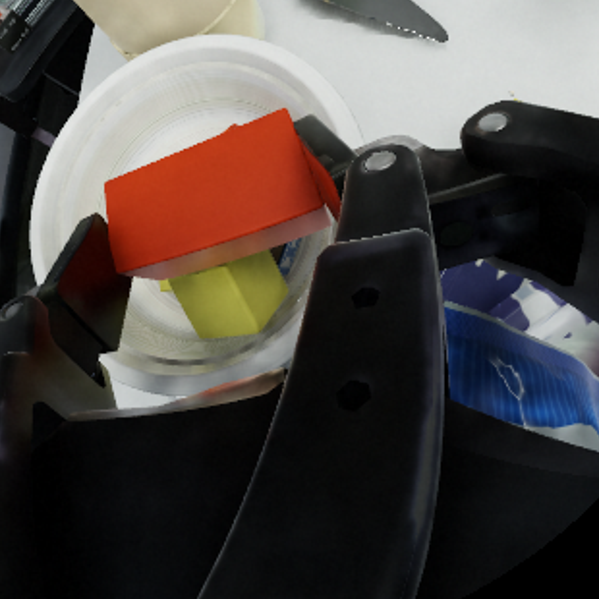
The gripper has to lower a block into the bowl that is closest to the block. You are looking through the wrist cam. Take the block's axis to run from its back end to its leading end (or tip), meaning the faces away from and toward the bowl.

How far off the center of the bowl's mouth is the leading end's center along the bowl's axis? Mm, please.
10.2 mm
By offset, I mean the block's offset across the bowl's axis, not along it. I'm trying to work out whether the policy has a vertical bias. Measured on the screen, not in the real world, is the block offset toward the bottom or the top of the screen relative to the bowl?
Bottom
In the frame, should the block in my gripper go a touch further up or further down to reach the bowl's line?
up
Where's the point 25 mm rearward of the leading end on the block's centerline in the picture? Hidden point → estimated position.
(199, 194)
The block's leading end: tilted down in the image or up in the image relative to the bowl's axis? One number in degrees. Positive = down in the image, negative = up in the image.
0
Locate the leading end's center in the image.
(231, 215)
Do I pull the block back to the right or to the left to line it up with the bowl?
left
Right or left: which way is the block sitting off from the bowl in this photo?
right
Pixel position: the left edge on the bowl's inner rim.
(43, 203)
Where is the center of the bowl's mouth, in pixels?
(163, 191)
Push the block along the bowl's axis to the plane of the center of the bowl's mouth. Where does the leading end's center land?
(241, 222)
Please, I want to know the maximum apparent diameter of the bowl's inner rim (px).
337 px
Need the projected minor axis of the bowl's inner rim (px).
291 px
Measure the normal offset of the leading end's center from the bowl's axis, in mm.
35.2 mm
